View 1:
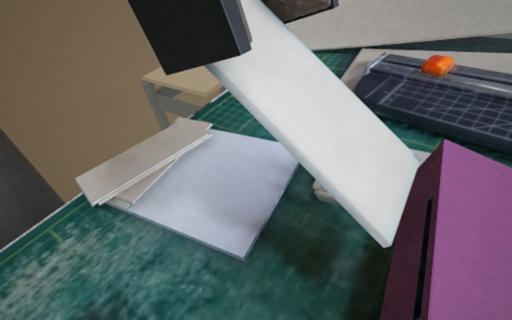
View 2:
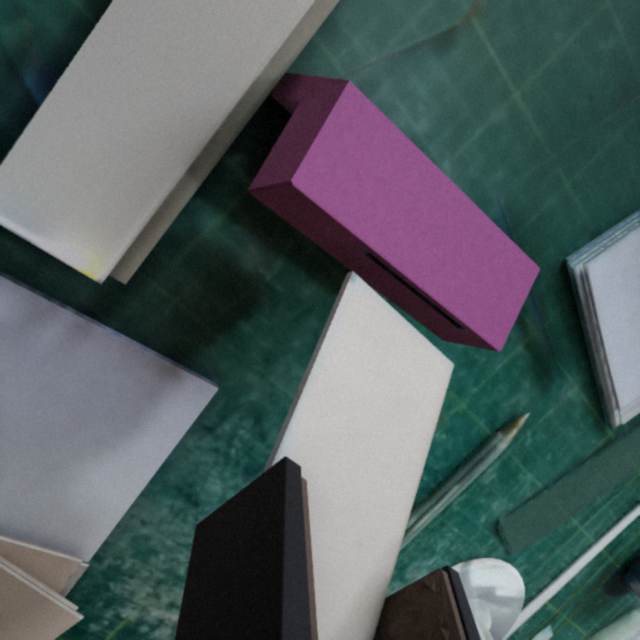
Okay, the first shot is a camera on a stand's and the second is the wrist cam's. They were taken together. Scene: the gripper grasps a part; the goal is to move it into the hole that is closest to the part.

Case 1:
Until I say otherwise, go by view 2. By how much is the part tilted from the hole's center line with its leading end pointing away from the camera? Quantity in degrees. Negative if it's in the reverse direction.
20
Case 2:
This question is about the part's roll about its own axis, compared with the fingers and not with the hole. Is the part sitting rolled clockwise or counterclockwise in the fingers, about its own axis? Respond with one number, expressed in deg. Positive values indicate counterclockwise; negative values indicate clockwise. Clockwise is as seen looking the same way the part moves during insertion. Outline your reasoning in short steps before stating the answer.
Across its leading end, its midline runs from (350, 271) to (452, 361)
Square in the fingers, that would run from (351, 271) to (450, 361)
So it's rolled about 1° counterclockwise
So: 1
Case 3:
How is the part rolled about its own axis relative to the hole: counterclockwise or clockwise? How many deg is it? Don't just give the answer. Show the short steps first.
Across its leading end, its midline runs from (350, 271) to (452, 361)
Matched to the hole, that would run from (353, 270) to (449, 362)
So it's rolled about 3° counterclockwise
So: 3° counterclockwise
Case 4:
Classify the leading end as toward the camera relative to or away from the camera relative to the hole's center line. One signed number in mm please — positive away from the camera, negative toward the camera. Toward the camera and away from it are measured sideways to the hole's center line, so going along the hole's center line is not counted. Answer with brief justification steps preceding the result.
View 2: leading end at (403, 319), hole at (416, 292)
View 1: leading end at (406, 198), hole at (424, 249)
Let g be the gap along the axis, d the offset away from view 2's camera, and s the offset to the right in view 2
s ≈ 0.2 mm
In view 2 it looks 7.9 mm out along the axis: 0.96 g + 0.29 d = 7.9
In view 1 it looks -11.0 mm across the axis (down is positive): 0.98 d + 0.22 s = -11.0
Solving: g = 11.6 mm, d = -11.3 mm
So: -11.3
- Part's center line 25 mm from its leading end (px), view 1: (347, 138)
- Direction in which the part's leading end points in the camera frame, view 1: [0.70, 0.71, -0.01]
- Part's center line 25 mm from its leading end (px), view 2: (376, 397)
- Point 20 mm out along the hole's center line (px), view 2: (386, 352)
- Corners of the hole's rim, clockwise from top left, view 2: (363, 252), (370, 253), (464, 329), (457, 327)
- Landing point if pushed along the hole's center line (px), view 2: (422, 282)
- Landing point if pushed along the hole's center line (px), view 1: (445, 217)
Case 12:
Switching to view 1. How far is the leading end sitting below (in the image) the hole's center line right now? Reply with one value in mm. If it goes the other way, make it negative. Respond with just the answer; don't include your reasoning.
-11.1
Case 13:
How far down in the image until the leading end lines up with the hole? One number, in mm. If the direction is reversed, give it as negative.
11.1
